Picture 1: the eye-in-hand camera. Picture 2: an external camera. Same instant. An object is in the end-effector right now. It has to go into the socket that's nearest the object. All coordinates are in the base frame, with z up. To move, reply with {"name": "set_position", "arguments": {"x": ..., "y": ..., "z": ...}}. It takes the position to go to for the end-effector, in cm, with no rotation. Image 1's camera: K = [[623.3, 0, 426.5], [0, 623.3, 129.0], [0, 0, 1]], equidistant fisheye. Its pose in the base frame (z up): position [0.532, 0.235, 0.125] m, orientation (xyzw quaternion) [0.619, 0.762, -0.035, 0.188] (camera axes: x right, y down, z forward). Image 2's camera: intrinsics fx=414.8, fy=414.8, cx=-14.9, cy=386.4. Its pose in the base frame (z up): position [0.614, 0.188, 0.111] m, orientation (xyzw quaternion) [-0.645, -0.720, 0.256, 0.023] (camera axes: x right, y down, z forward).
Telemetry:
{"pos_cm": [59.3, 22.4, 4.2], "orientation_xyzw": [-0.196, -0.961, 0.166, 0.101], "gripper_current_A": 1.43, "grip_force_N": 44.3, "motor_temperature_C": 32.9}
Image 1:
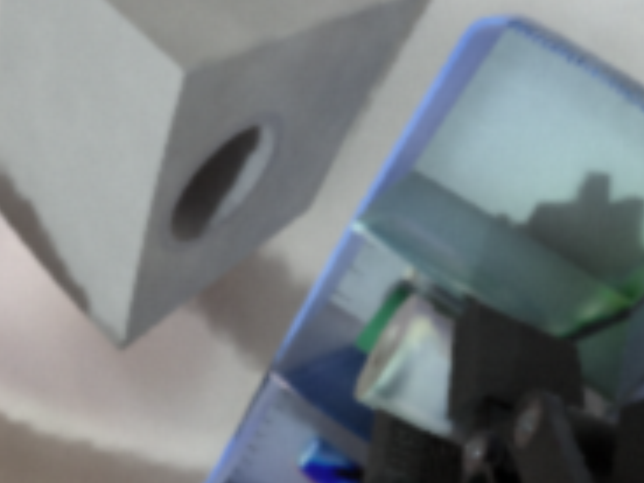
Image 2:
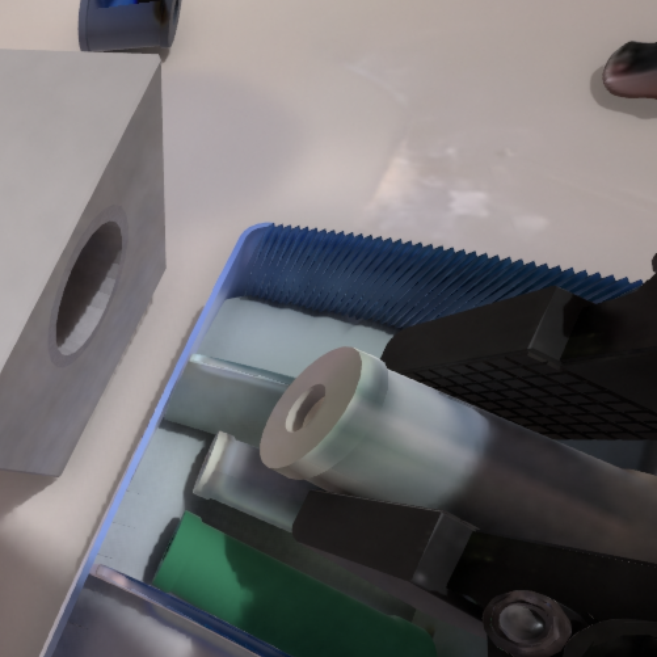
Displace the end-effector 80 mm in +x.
{"name": "set_position", "arguments": {"x": 67.3, "y": 22.4, "z": 4.2}}

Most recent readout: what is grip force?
44.3 N

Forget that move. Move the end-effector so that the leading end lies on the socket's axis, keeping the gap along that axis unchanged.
{"name": "set_position", "arguments": {"x": 58.8, "y": 22.6, "z": 4.4}}
